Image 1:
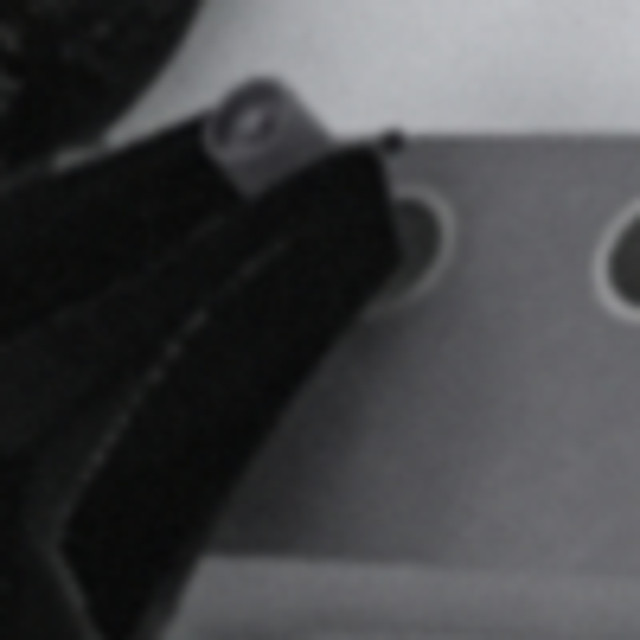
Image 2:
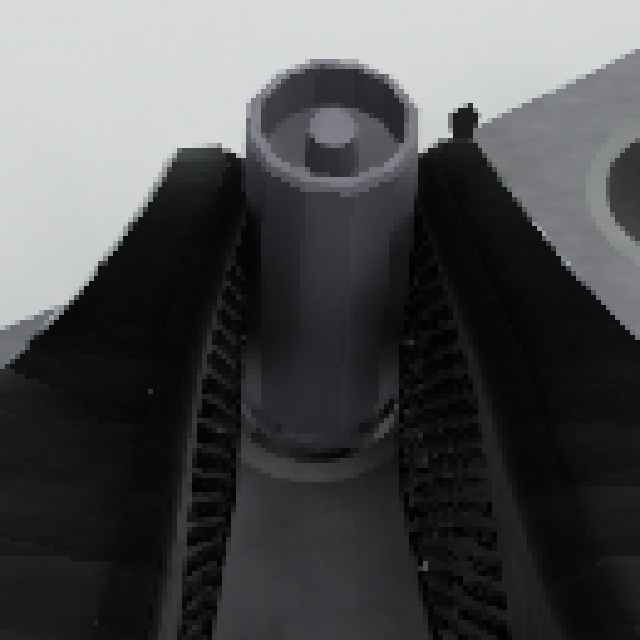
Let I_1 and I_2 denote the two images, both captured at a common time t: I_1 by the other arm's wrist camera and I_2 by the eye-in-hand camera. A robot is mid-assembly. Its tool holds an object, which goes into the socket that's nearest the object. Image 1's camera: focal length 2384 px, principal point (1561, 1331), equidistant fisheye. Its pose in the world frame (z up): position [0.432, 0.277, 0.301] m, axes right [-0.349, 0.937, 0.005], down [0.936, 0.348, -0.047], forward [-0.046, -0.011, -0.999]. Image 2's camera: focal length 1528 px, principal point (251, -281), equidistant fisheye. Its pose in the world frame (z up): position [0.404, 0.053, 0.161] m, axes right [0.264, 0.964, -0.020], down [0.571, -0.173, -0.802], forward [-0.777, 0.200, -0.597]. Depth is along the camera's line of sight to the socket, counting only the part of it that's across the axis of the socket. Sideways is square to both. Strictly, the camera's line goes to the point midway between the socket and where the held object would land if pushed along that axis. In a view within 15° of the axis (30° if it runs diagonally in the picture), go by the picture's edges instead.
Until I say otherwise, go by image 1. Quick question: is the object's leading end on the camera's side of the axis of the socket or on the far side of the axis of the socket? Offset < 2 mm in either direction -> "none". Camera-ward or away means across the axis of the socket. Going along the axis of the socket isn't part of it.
none
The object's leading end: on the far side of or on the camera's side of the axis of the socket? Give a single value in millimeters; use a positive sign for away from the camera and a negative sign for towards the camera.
-0.6
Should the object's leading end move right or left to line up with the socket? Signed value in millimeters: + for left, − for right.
-2.3
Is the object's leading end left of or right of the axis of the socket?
Left
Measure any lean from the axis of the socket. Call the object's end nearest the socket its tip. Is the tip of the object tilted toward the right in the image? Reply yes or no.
no
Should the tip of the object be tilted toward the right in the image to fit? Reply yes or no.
yes
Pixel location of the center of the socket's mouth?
(388, 251)
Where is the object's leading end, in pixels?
(362, 249)
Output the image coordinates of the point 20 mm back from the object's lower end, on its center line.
(301, 179)
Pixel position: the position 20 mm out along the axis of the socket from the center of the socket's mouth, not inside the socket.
(324, 184)
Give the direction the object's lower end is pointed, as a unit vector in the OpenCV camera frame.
[-0.03, 0.06, 1.00]
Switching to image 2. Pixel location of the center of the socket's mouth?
(314, 382)
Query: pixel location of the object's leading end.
(319, 378)
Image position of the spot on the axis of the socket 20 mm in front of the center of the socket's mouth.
(317, 267)
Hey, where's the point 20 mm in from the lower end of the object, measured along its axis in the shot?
(326, 252)
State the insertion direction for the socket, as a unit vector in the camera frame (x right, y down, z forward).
[0.02, 0.80, 0.60]
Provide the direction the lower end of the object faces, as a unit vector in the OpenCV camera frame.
[0.01, 0.82, 0.57]
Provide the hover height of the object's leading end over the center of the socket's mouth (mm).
5.0
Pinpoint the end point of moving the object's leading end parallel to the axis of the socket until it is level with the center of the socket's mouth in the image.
(318, 404)
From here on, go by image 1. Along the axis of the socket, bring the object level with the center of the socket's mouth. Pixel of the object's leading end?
(378, 265)
